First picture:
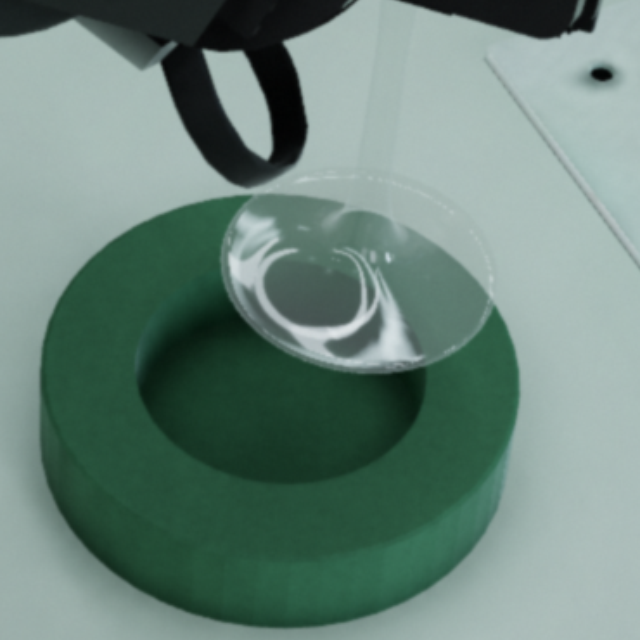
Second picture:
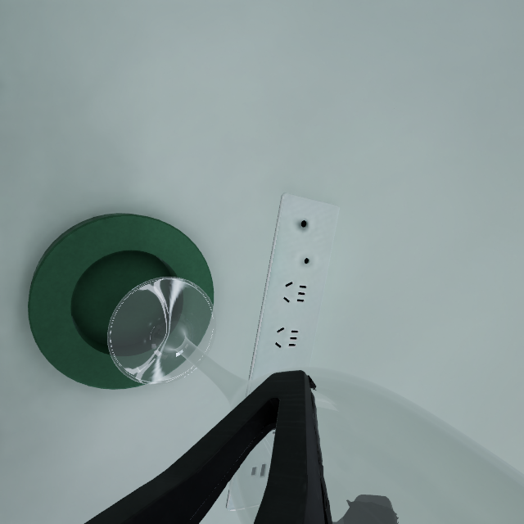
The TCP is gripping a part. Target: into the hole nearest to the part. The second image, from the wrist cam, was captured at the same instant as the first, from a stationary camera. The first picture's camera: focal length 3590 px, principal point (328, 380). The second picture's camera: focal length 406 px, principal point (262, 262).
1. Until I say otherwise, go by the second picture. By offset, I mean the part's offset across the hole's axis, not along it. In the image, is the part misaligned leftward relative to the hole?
No
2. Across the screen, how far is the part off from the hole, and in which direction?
13.6 mm to the right
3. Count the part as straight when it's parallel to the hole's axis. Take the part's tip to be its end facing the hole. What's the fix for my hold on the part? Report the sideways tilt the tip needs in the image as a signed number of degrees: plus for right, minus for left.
3.1°
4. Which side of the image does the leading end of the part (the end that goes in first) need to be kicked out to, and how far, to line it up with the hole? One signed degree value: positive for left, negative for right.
-3.1°
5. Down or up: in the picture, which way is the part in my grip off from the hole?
down
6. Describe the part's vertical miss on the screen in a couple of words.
Too far down
